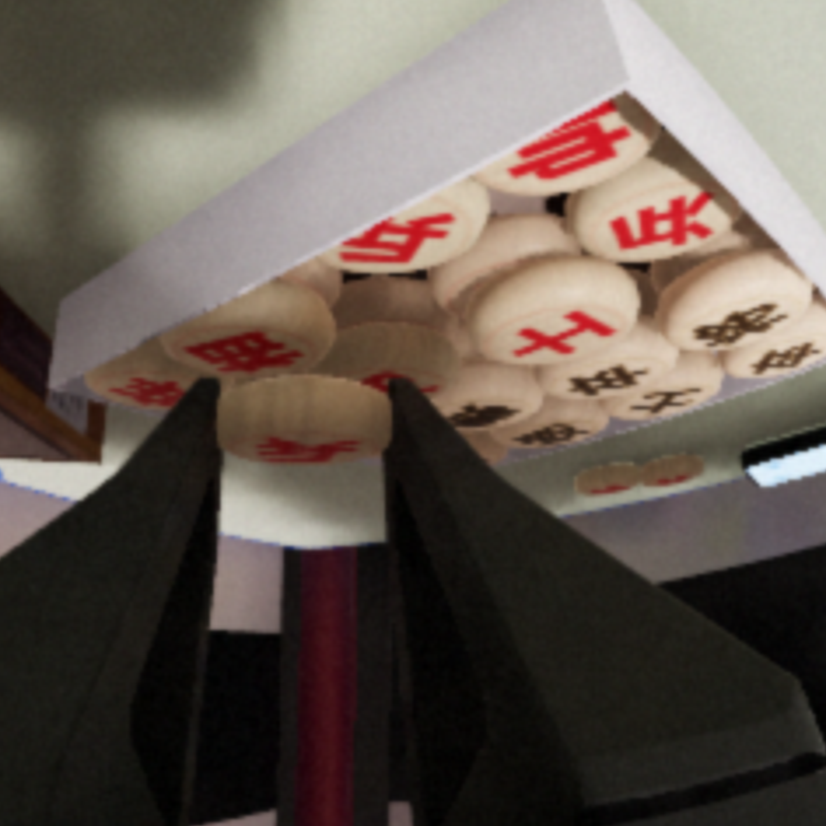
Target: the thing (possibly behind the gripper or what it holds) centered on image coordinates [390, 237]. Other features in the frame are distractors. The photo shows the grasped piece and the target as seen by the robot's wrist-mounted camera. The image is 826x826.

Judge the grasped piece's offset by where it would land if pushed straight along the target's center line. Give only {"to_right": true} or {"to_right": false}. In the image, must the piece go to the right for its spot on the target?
{"to_right": true}

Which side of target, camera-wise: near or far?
Far.
